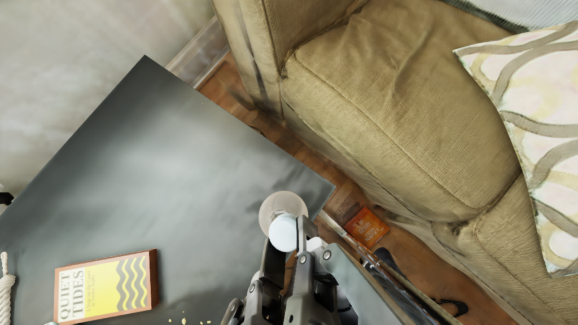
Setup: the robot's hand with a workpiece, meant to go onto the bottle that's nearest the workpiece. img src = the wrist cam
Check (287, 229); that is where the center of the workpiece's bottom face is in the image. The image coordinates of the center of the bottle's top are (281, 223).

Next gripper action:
Tilt the workpiece's rear end 9° right and 6° up in the image, pivoting on its leading end. Move the workpiece 7.0 mm left and 3.1 mm up in the image. Then slide it straight on.
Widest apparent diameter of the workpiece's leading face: 34 px
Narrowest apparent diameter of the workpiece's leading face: 32 px
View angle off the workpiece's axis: 21°
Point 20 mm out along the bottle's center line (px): (279, 228)

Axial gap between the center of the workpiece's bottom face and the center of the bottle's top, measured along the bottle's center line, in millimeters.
Unclear when looking along the axis: probably 0 to 19 mm. A look from the side would help.
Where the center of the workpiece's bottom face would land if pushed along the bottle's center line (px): (288, 227)
